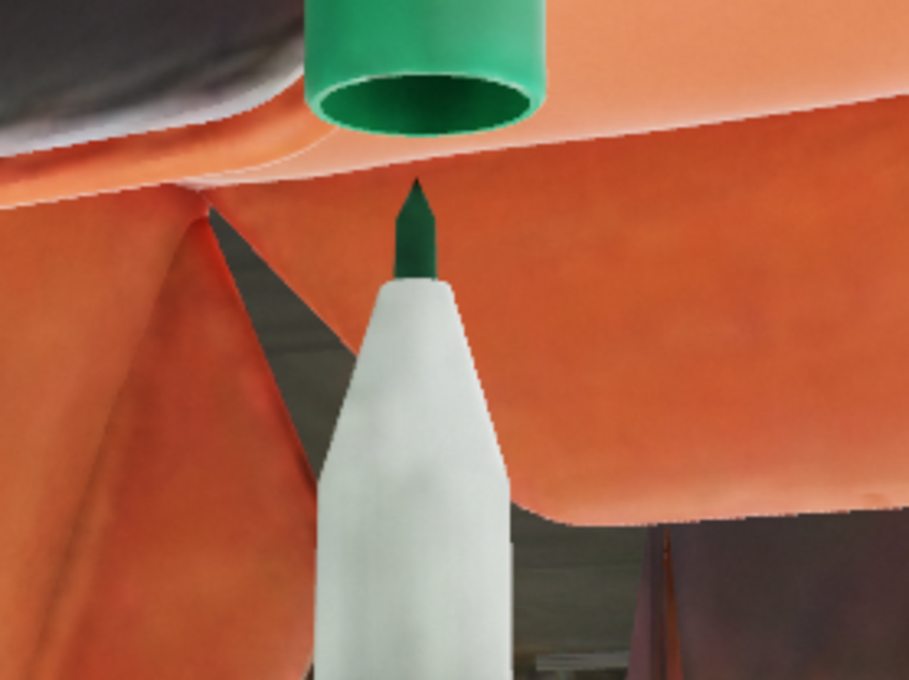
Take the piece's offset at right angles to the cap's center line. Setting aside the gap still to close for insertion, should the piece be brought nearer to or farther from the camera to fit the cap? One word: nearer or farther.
farther
